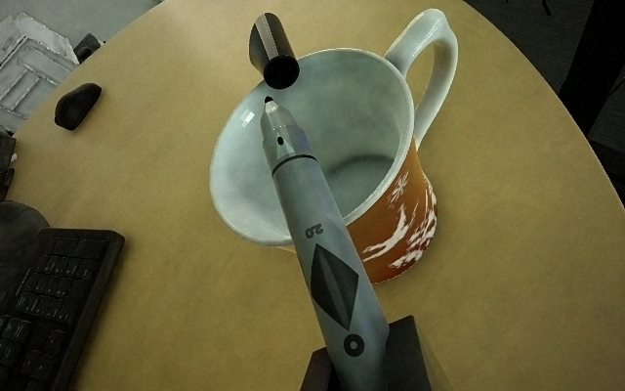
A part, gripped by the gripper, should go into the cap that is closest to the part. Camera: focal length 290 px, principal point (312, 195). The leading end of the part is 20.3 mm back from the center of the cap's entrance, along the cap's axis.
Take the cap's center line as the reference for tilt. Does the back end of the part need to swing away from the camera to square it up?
No
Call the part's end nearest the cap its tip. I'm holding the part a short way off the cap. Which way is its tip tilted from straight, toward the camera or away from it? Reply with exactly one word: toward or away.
toward
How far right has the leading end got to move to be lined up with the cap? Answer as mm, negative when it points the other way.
+9
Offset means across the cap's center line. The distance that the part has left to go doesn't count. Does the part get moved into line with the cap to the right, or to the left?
right
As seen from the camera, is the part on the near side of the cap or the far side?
near
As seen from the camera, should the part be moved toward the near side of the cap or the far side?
far
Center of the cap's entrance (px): (281, 73)
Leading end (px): (266, 95)
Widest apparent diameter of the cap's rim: 33 px
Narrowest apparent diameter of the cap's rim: 28 px
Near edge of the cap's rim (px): (276, 58)
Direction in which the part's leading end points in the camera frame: [-0.32, -0.82, 0.48]
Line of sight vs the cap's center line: 34.2°
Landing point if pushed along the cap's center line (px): (256, 65)
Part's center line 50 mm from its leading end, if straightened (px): (304, 203)
